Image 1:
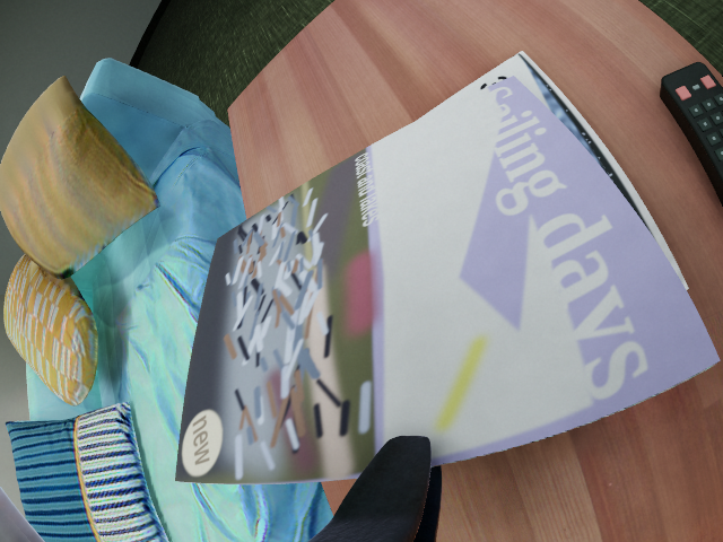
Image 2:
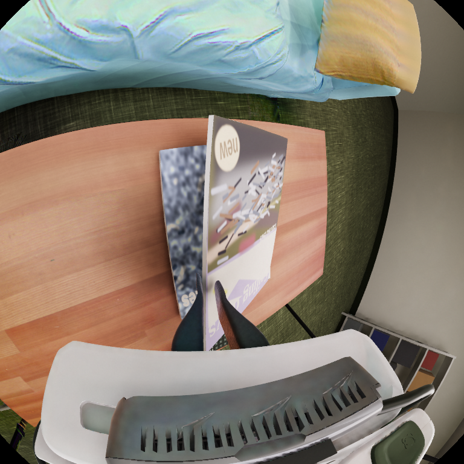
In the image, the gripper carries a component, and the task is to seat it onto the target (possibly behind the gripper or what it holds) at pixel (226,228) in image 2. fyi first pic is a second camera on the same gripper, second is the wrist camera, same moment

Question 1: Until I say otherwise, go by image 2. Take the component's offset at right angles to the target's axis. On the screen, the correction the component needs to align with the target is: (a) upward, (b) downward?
(b) downward
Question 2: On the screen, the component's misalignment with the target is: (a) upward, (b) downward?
(a) upward
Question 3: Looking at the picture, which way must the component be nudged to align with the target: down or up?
Down
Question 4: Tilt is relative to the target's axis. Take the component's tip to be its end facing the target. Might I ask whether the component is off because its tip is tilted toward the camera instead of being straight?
Yes
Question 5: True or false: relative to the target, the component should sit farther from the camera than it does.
True
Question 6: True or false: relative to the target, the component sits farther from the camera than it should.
False
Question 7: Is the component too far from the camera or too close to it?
Too close to the camera, by 21 mm.
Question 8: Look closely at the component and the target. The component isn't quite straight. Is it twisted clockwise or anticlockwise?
clockwise
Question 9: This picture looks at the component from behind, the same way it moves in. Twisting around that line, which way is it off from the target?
Clockwise.
